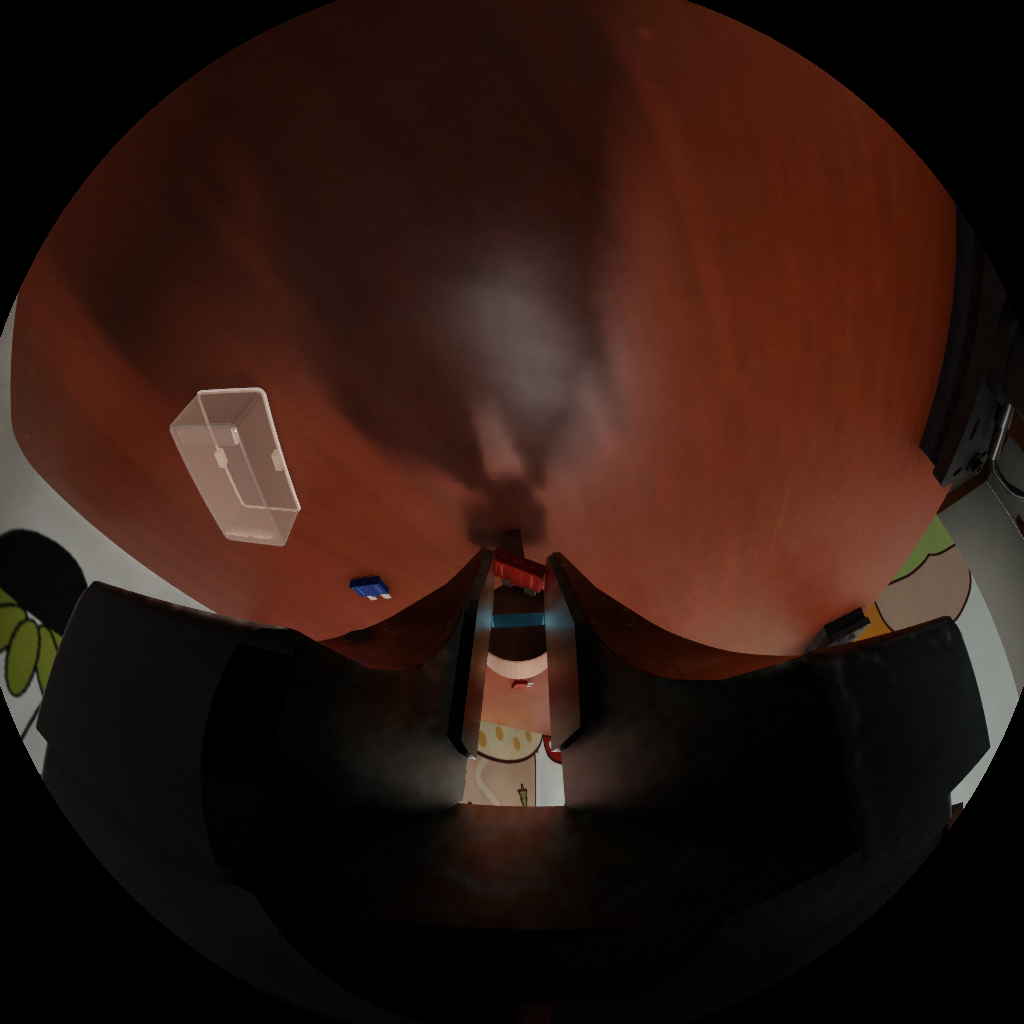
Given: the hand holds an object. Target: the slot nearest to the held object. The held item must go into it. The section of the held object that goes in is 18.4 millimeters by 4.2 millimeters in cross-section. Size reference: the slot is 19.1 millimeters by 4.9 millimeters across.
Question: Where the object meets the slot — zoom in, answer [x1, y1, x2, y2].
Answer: [470, 530, 580, 640]
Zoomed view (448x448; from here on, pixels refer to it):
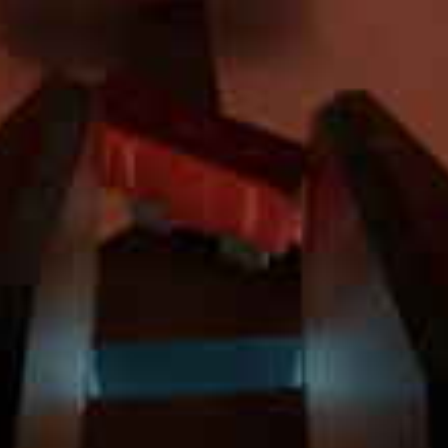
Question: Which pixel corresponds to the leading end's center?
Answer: (196, 243)
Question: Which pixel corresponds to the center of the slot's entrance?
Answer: (195, 367)
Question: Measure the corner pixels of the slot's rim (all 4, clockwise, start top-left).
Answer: (89, 348), (298, 337), (303, 385), (90, 396)
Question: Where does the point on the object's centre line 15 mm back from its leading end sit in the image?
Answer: (197, 159)
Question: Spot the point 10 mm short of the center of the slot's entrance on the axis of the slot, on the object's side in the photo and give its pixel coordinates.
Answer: (193, 318)
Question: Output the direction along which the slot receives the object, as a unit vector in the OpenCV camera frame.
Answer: [0.03, 0.66, 0.75]
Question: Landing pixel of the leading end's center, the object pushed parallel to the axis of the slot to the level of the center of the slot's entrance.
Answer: (196, 245)
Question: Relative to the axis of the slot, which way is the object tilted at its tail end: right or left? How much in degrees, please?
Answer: Right, 1°
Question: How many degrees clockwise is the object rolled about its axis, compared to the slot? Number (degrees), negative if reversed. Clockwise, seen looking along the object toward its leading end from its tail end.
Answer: 28
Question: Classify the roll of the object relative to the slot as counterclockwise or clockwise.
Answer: Clockwise
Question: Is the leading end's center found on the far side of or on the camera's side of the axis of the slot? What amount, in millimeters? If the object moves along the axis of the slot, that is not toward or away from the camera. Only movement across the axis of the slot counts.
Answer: Far side, 12.9 mm
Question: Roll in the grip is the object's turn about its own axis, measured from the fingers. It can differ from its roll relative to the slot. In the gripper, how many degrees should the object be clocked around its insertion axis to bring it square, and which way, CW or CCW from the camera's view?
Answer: 23° CCW
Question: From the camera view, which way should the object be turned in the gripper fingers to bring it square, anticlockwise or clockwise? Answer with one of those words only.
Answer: anticlockwise
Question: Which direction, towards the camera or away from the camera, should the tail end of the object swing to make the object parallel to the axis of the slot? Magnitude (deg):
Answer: Away, 1°
